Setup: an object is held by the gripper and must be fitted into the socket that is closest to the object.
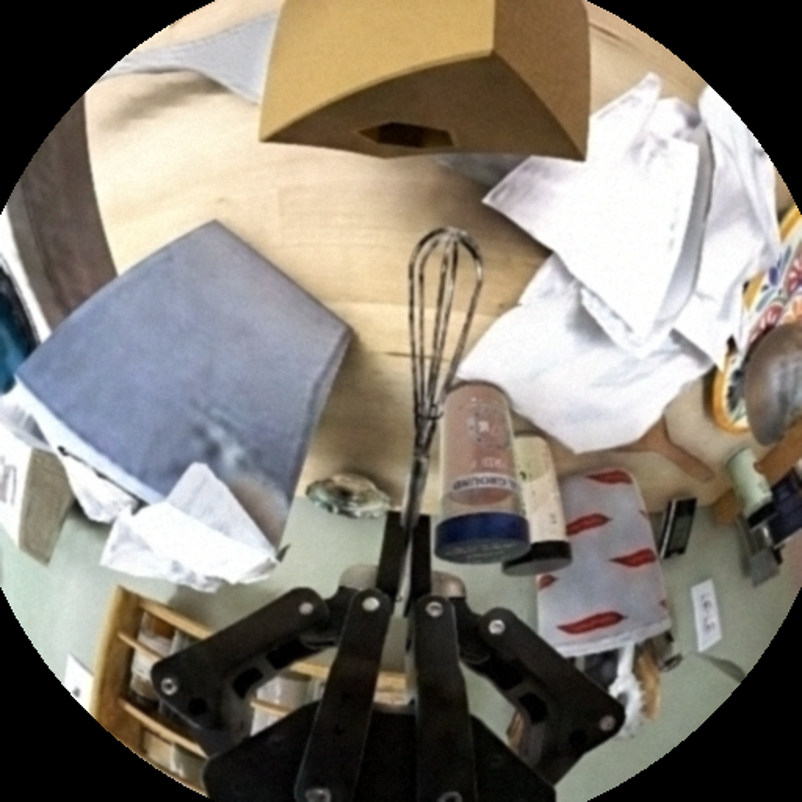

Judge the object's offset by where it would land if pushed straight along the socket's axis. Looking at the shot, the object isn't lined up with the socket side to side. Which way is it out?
Right
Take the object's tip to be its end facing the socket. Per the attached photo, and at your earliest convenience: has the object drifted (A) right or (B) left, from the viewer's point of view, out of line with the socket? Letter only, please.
A
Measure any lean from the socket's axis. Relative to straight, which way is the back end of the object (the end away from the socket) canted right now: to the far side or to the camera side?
Camera side
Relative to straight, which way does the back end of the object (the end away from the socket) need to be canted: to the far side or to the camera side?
Far side
